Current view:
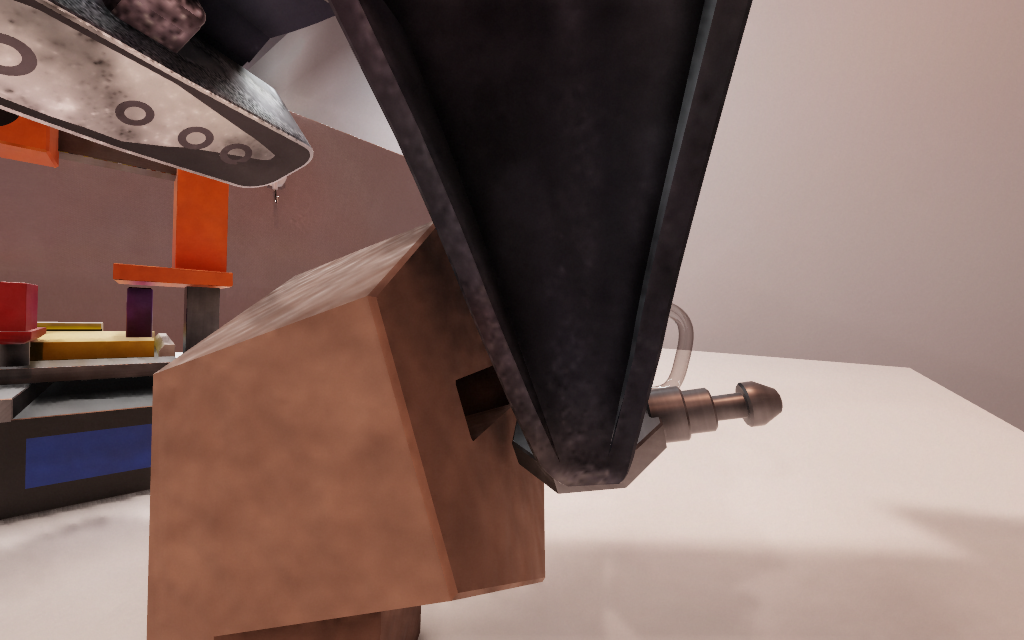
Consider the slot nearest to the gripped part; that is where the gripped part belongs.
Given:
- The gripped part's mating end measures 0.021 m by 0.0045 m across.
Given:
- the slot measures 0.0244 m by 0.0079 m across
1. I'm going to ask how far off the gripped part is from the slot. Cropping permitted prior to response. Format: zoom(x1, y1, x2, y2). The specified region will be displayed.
zoom(410, 70, 980, 640)
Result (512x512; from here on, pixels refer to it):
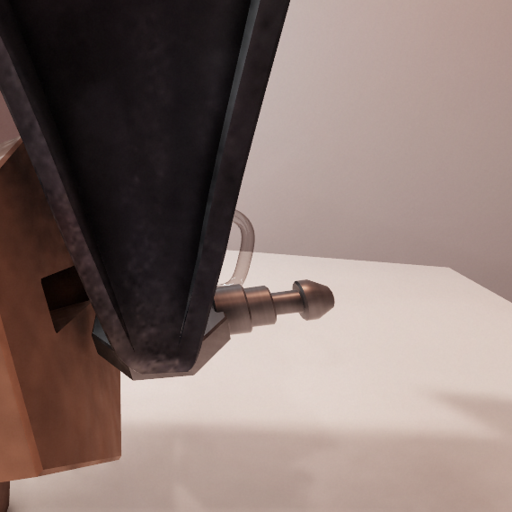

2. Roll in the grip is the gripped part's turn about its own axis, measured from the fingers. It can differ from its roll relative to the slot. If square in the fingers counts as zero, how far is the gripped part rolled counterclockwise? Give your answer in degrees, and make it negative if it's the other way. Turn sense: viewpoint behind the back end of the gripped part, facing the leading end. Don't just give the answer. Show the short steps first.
Across its leading end, its midline runs from x=94, y=316 to x=101, y=336
Square in the fingers, that would run from x=95, y=313 to x=100, y=339
So it's rolled about 24° counterclockwise
=> +24

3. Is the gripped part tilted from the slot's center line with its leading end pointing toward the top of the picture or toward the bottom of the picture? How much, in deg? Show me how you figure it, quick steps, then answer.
Leading end at x=97, y=326
30 mm back along its center line: x=284, y=302
If it were straight, that would be at x=278, y=282
The difference has a component of 21.6 px toward the bottom of the picture
At about 6.8 px/mm, that's 21.6 / 6.8 = 3.2 mm
Its back end leans asin(3.2 / 30) = 6° that way, so its leading end points toward the top of the picture
=> up, 6 degrees

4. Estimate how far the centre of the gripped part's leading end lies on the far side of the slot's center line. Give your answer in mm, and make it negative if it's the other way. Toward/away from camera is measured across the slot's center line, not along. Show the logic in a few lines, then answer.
Leading end at x=97, y=326, slot at x=73, y=290
Gap along the axis ≈ 2.1 mm
Pushed straight in, it lands at x=86, y=329
Its miss has a component of 4.4 px to the far side
Scale that way ≈ 1.83 px/mm
Offset = 4.4 / 1.83 = 2.4 mm
=> +2.4

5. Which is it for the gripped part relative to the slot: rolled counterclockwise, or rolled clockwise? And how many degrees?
counterclockwise, 25 degrees

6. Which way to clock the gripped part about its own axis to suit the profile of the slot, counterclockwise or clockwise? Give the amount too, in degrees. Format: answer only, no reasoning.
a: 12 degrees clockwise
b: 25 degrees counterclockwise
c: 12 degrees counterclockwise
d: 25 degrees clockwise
d
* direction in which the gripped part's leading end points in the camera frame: [-0.95, 0.19, 0.24]
